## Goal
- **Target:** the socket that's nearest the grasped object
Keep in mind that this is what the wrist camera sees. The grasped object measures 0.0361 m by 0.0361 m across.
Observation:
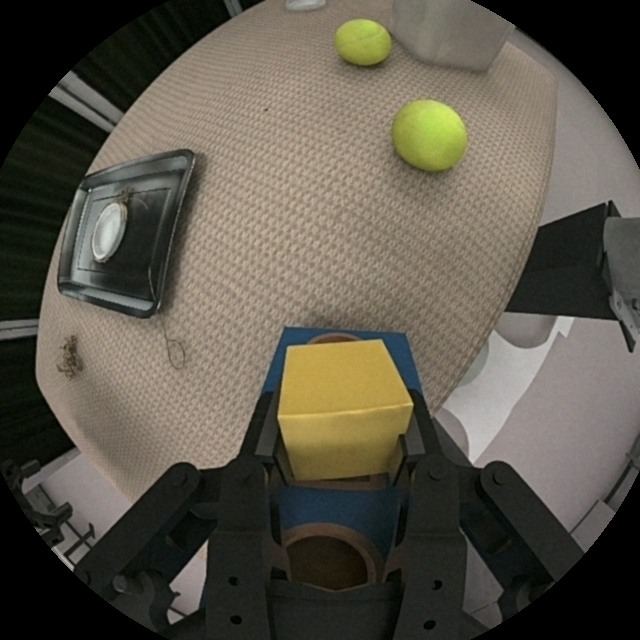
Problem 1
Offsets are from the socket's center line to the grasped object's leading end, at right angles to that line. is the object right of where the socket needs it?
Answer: yes
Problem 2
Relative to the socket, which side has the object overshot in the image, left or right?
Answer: Right
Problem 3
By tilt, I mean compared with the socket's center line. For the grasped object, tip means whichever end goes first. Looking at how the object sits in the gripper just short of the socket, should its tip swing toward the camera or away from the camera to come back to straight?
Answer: Its tip should swing 7.5° away from the camera.
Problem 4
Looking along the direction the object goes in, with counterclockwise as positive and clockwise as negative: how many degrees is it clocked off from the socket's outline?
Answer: 7.7°
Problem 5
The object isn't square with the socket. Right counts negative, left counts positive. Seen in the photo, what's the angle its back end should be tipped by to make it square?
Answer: -4.6°
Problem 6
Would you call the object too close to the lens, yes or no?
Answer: Yes
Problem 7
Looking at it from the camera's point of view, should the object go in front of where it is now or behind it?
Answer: behind
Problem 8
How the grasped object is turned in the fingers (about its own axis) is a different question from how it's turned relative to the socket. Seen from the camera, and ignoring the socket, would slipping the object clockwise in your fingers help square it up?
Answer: Yes
